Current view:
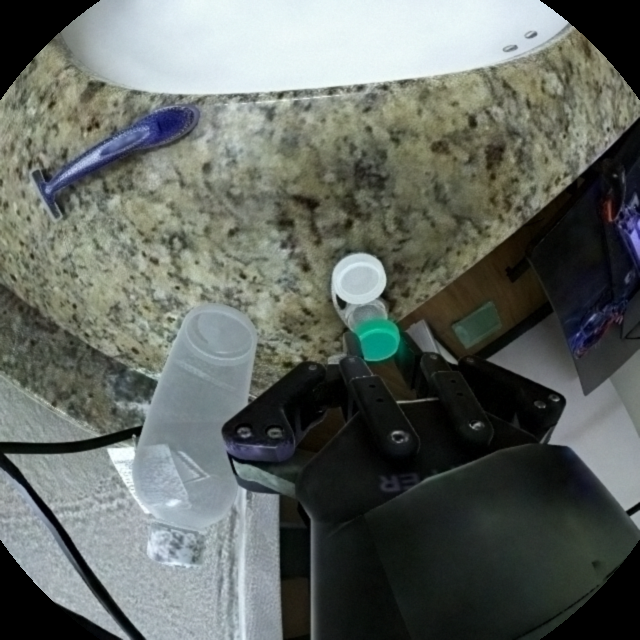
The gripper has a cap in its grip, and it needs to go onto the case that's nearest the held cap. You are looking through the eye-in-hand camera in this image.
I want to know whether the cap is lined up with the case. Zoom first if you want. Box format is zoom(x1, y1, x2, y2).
zoom(330, 280, 430, 380)
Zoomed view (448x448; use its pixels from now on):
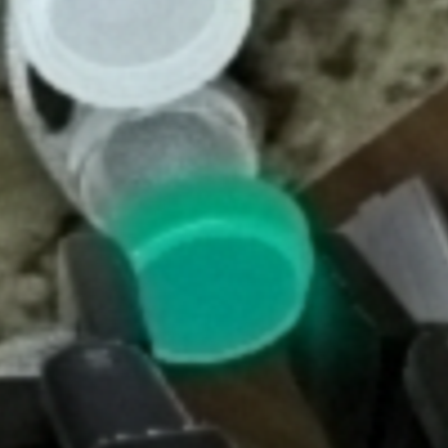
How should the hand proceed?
Swing the cap's tail end 2 deg further from the camera, pivoting on its leading end. Shift the cap 0.002 m to the left and 0.005 m nearer to the camera. Then guide it straight on.
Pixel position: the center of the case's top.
(166, 178)
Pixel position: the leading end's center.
(202, 253)
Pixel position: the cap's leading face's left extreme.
(97, 278)
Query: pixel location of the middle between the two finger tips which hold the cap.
(202, 293)
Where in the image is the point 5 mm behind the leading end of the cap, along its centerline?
(208, 279)
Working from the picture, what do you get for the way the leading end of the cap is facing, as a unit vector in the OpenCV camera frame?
[-0.01, -0.67, 0.74]
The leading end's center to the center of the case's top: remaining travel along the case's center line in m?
0.012 m
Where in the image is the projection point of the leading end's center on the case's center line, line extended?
(181, 235)
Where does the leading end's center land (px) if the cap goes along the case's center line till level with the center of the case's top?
(187, 196)
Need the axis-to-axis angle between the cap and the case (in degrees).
3
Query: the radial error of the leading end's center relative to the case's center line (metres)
0.005
